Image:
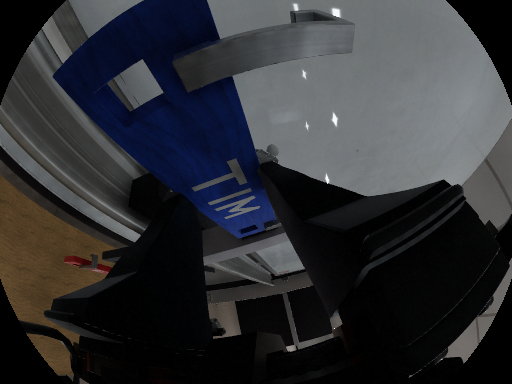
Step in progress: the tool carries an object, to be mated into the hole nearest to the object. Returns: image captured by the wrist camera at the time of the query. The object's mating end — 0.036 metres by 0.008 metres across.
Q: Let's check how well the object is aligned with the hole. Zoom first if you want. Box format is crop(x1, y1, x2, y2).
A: crop(160, 130, 370, 340)
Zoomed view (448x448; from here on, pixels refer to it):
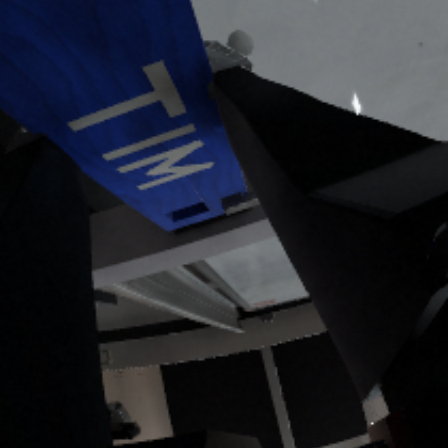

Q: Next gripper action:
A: Swing the object's tail end 4° toward the top of the picture, pivoting on its leading end. Shift the object 4 mm left and 5 mm toward the top of the picture. Then push it straight in.
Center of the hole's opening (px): [206, 212]
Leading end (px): [206, 209]
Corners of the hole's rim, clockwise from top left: [163, 213], [243, 187], [251, 210], [169, 236]
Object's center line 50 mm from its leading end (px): [176, 170]
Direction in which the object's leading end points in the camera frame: [0.18, 0.41, 0.90]
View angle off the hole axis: 21°

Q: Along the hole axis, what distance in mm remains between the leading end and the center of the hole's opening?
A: Hard to tell from this far: roughly 4 to 23 mm. A closer look would settle it.
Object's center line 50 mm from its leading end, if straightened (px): [171, 159]
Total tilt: 5°
